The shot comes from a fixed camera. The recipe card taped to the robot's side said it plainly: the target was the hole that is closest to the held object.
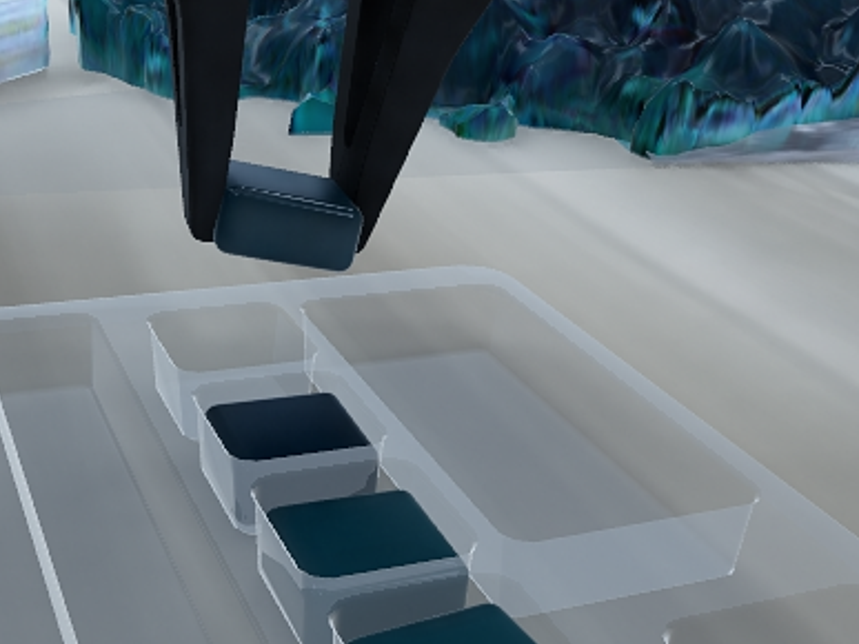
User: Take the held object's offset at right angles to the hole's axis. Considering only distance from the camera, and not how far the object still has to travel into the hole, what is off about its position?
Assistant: It is too close to the camera

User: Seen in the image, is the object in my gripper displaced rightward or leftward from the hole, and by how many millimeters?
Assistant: Rightward, 6.0 mm

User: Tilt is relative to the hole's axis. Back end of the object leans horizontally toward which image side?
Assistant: Right

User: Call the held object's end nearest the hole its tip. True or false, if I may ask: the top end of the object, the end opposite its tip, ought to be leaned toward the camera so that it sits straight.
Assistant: True

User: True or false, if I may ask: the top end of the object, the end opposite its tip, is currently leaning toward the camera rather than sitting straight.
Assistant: False

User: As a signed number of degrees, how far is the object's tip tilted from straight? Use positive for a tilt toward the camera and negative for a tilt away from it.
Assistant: +5°
